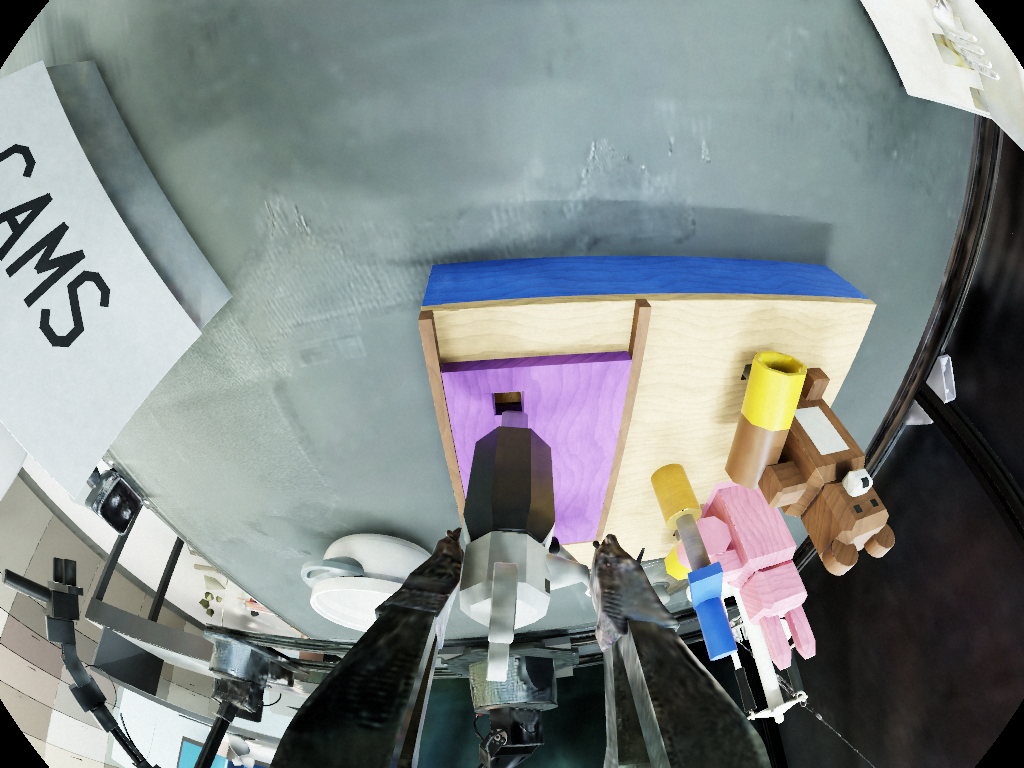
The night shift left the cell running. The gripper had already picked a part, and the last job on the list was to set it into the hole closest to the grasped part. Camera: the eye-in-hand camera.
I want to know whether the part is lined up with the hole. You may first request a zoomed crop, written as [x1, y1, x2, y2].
[450, 380, 580, 510]
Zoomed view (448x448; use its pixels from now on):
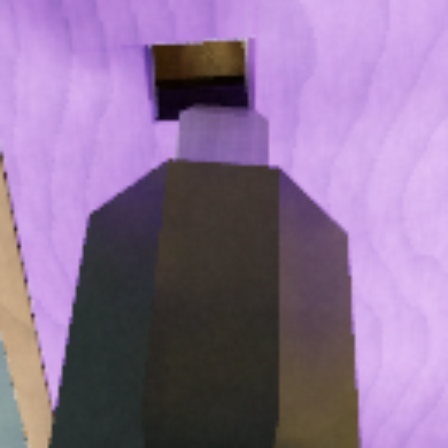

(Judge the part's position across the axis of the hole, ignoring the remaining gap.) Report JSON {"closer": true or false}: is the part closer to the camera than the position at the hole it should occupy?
{"closer": false}

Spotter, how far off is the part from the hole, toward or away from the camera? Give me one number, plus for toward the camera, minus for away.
-4.4 mm

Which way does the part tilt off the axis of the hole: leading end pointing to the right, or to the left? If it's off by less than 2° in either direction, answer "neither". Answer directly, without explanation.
Right

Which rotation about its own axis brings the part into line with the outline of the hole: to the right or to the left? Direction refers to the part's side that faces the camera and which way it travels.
Left

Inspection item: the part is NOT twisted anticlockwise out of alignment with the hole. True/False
True

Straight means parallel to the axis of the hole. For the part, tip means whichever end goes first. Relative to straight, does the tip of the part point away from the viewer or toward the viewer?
away

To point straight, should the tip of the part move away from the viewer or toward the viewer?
toward

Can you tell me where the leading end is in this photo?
[222, 131]

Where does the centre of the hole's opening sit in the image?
[201, 83]

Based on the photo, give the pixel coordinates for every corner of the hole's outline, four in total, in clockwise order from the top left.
[147, 48], [251, 41], [252, 117], [154, 124]

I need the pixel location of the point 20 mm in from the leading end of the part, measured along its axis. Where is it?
[216, 239]

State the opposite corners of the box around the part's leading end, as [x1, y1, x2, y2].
[185, 99, 260, 162]

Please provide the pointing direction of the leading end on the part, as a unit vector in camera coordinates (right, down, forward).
[0.04, -0.50, 0.87]

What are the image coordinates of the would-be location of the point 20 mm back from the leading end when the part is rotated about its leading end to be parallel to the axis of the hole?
[235, 260]

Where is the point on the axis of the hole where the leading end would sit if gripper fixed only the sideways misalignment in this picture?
[203, 104]

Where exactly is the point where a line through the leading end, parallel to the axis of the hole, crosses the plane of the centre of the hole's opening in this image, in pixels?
[220, 110]

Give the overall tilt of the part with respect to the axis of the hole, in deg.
10.8
